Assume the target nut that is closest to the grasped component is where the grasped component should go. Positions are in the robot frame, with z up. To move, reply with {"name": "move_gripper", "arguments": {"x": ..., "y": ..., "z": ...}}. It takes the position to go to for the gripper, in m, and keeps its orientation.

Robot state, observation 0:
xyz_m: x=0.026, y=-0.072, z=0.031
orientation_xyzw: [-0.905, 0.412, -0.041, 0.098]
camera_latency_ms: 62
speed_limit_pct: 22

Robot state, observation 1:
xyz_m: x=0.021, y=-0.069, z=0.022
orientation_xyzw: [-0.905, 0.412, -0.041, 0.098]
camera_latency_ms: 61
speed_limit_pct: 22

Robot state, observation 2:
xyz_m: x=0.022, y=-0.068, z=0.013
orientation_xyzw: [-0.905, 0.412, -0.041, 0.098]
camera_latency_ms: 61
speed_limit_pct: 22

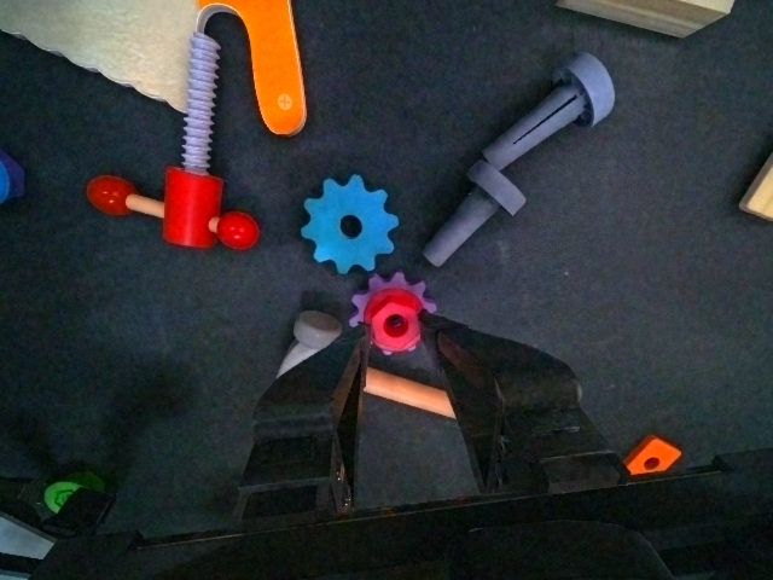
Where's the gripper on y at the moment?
-0.068 m

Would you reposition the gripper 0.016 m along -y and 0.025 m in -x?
{"name": "move_gripper", "arguments": {"x": -0.003, "y": -0.084, "z": 0.013}}

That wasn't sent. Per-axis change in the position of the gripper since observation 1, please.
x=0.001, y=0.001, z=-0.009
